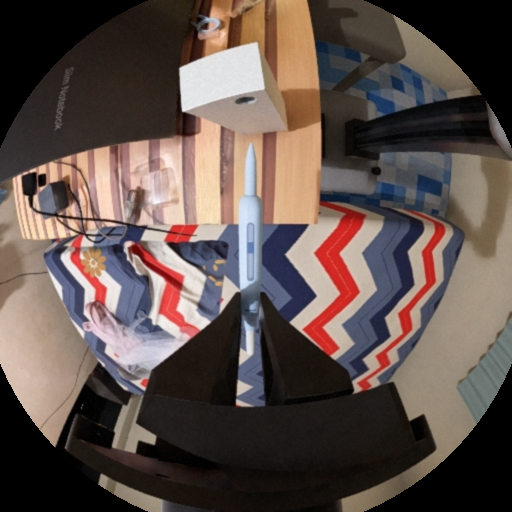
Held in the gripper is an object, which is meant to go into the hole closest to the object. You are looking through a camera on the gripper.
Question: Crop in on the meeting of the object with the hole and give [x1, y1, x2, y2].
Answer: [150, 60, 310, 220]
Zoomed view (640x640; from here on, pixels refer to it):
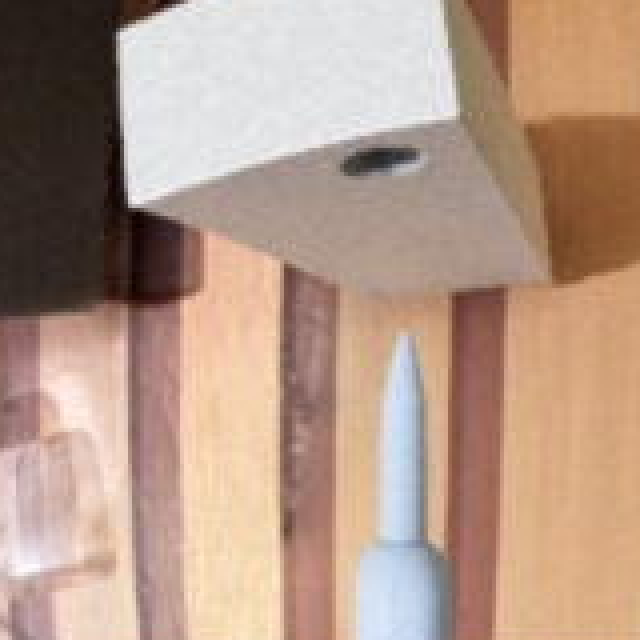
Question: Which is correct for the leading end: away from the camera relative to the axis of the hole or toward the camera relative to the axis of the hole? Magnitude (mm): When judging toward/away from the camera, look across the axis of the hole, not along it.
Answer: Toward, 0.3 mm
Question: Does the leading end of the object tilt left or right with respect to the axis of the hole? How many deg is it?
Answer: Right, 7°
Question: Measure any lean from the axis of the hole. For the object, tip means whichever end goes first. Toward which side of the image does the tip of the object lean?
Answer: Right
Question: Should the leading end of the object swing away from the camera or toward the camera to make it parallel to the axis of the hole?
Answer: Toward
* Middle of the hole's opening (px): (383, 163)
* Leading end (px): (405, 332)
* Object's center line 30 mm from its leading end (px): (402, 564)
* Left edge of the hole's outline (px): (338, 168)
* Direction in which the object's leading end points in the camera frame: [0.01, -0.94, -0.34]
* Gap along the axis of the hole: 24.0 mm
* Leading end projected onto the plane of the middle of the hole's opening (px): (384, 162)
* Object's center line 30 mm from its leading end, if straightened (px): (431, 561)
